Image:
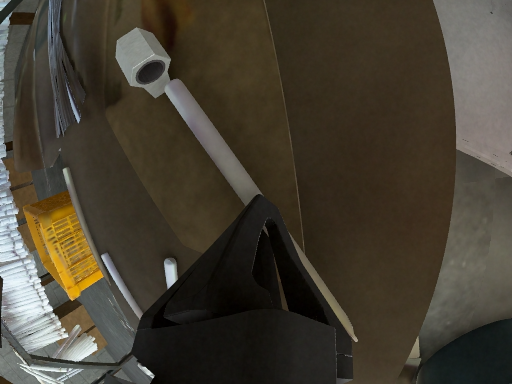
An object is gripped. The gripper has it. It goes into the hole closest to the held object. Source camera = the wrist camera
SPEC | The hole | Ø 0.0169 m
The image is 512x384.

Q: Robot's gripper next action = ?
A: Shift the object 6.7 mm to the left and 3.7 mm toward the viewer. Then push it straight in.
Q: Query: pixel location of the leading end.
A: (171, 84)
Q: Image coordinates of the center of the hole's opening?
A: (150, 72)
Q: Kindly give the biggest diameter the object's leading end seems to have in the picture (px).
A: 19
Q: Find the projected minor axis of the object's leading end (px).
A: 10
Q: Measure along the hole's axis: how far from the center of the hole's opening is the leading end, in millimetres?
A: 14.7 mm
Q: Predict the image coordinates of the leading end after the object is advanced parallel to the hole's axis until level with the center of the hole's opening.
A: (161, 69)
